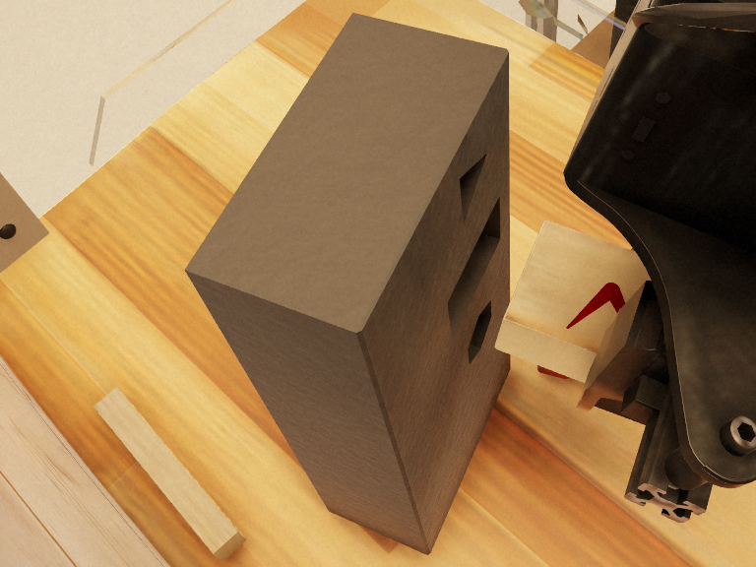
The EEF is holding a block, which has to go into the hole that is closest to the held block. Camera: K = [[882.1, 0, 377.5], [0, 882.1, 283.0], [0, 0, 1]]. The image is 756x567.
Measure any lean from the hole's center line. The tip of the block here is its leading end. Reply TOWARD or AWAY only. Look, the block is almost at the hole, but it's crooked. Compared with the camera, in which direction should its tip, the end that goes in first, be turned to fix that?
AWAY
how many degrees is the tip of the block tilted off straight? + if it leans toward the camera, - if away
+7°
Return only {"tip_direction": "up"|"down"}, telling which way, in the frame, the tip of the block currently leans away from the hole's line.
{"tip_direction": "up"}
